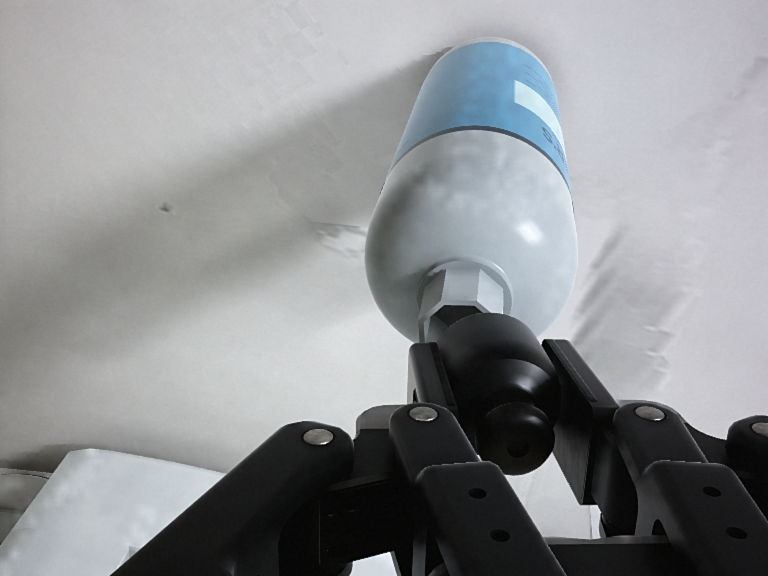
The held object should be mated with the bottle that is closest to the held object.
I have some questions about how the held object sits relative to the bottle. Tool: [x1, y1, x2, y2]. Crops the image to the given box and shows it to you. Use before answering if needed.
[310, 220, 650, 560]
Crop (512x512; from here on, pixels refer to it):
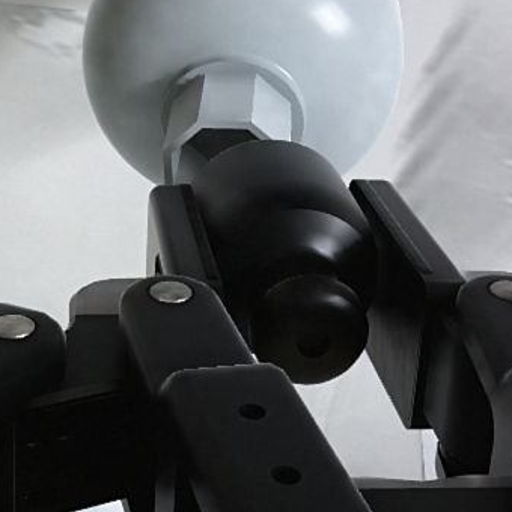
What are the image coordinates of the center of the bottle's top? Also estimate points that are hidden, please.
(226, 173)
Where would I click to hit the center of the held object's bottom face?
(263, 215)
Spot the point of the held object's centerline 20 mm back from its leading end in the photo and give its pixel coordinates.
(288, 278)
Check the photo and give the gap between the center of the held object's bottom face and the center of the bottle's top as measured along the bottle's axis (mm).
8.9
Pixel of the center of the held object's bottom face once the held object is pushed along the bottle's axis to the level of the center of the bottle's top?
(265, 182)
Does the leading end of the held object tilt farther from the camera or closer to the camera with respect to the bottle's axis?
farther
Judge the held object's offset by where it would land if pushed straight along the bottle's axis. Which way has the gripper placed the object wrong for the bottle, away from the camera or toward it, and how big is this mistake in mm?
Away from the camera, 1.0 mm.
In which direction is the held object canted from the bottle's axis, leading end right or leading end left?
left
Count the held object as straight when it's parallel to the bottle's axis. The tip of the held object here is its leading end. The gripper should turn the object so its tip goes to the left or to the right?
So the tip goes to the right.
